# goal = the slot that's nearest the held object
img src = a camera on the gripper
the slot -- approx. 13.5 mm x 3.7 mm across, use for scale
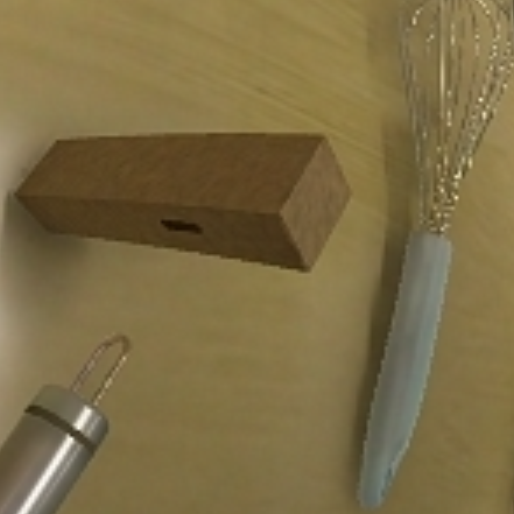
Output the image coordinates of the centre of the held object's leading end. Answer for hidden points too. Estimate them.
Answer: x=123, y=334

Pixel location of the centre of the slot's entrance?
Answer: x=180, y=226

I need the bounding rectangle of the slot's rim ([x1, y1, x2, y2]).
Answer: [160, 219, 202, 233]

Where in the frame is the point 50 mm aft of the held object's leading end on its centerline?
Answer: x=8, y=509

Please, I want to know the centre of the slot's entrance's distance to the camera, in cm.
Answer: 16.8 cm

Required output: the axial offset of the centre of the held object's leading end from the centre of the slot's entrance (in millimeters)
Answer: 29.7 mm

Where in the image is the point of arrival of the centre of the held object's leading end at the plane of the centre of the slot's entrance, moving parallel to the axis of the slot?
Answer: x=185, y=243

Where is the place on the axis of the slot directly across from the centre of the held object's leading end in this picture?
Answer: x=116, y=320

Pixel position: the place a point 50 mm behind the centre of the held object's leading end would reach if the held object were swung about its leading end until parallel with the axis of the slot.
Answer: x=3, y=506

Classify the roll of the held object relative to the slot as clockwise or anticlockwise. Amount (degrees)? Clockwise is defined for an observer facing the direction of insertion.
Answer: Unclear from this view: somewhere between 4 degrees clockwise and 29 degrees anticlockwise. A closer look or another angle would help.

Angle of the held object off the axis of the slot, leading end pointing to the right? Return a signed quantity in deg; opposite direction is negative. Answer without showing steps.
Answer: -1

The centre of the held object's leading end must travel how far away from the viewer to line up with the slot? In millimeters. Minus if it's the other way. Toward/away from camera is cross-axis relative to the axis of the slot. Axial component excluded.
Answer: -6.5

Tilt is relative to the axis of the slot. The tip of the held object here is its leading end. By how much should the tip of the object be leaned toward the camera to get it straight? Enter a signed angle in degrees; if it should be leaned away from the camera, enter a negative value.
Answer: 4°

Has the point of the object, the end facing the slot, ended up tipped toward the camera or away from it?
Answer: Away from it
